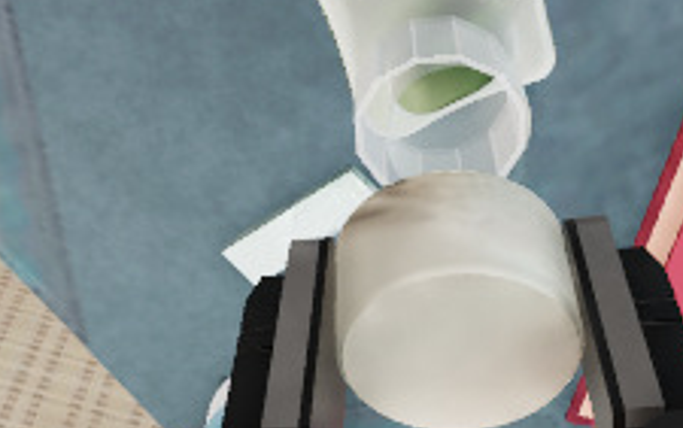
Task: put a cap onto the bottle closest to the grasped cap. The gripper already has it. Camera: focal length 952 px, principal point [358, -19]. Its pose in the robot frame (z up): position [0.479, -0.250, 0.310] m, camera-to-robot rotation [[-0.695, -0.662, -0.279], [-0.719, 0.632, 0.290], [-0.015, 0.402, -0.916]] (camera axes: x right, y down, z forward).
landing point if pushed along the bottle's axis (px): [440, 173]
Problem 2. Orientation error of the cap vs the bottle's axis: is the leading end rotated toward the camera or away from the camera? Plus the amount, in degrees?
toward, 7 deg
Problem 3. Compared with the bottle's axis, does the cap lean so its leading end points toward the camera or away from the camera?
toward
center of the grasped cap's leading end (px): [449, 257]
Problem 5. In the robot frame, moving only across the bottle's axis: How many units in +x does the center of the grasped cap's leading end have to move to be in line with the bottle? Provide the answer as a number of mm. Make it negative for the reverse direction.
7.0
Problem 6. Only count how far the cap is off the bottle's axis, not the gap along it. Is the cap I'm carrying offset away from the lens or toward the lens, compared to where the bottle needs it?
It's offset away from the lens.
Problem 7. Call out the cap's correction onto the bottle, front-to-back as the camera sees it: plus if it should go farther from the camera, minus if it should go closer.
-9.5 mm
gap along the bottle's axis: 24.2 mm
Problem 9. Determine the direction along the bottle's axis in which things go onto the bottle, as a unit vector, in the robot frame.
[0.00, 0.00, -1.00]
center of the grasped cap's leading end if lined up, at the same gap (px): [450, 211]
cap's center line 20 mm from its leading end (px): [460, 357]
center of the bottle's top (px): [440, 130]
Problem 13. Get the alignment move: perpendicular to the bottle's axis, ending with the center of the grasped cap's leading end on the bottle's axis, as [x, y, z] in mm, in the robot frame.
[7.0, -6.5, 0.0]
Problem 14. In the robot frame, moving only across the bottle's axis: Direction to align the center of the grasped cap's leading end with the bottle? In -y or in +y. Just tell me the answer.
-y
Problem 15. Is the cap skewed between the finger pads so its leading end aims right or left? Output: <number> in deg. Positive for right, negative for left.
-2
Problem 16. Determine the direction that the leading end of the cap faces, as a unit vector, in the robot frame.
[0.09, -0.07, -0.99]
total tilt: 7 deg
